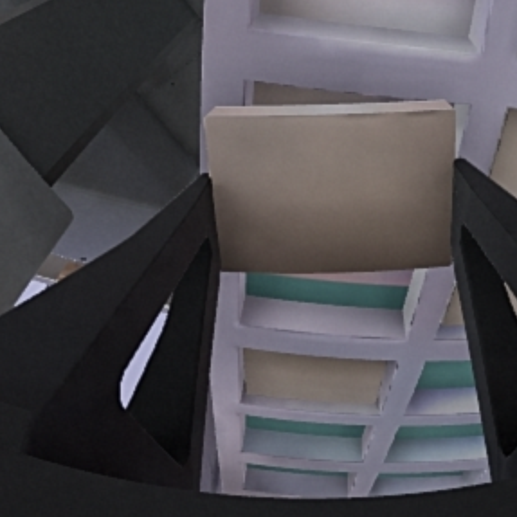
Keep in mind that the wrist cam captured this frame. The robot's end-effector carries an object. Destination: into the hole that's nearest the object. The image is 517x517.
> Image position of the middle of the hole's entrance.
(349, 164)
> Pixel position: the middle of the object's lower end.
(332, 182)
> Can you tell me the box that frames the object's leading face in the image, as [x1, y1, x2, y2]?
[214, 99, 446, 252]
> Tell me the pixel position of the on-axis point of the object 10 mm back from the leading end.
(332, 199)
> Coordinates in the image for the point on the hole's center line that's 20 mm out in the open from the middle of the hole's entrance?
(349, 210)
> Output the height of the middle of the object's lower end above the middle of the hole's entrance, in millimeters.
15.7 mm
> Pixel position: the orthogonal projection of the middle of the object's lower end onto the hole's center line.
(349, 199)
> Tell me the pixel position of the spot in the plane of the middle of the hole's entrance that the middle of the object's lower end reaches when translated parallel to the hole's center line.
(334, 148)
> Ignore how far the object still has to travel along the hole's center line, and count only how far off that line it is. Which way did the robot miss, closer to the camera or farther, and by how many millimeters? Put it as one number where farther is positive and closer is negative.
-4.8 mm
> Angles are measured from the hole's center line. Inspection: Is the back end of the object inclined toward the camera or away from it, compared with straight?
The back end is inclined 13° toward the camera.
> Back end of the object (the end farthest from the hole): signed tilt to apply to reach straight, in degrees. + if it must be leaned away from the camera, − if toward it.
13°
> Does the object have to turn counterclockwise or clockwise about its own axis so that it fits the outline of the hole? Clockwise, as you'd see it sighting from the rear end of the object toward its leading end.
Clockwise
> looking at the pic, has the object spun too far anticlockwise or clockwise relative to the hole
anticlockwise
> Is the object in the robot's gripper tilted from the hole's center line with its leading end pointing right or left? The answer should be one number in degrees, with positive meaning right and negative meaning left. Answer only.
-1
